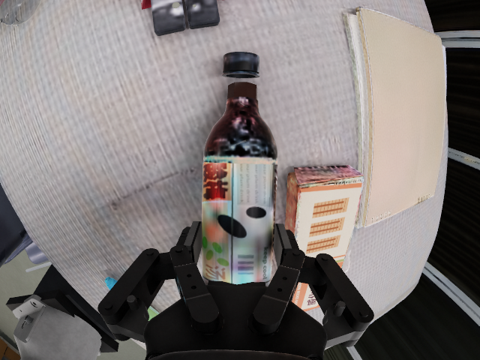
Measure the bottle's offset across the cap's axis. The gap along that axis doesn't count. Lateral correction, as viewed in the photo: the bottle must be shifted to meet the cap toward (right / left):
Left
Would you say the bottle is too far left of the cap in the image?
No
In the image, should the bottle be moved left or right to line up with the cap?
Left
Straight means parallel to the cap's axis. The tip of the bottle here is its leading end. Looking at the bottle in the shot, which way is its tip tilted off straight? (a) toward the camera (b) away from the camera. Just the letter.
b
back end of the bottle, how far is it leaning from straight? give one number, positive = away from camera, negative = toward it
-14°
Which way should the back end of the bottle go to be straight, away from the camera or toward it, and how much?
Away from the camera, 14 degrees.
